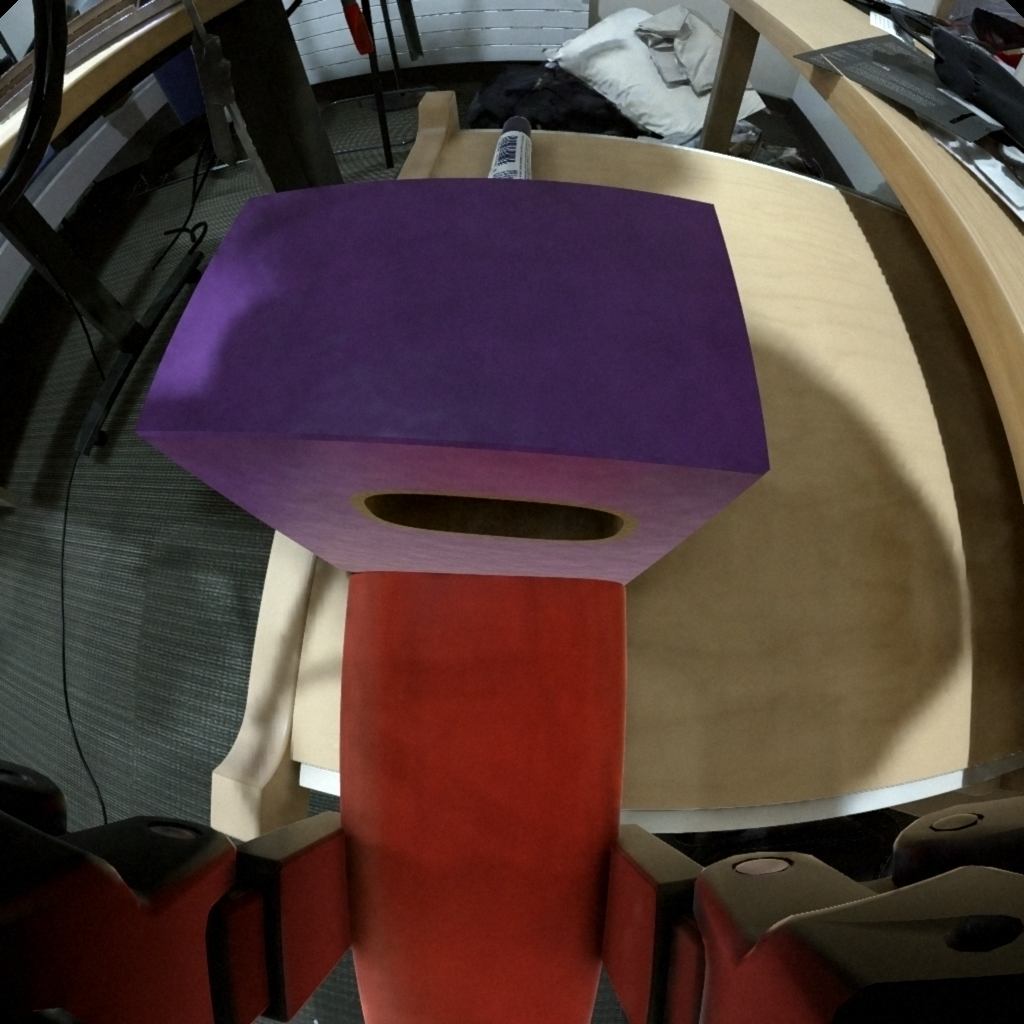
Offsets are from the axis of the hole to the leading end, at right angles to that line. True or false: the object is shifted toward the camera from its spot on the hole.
True
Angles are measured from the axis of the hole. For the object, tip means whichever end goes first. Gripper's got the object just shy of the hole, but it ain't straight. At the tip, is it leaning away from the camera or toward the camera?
Away
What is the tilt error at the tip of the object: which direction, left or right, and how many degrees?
Left, 3°
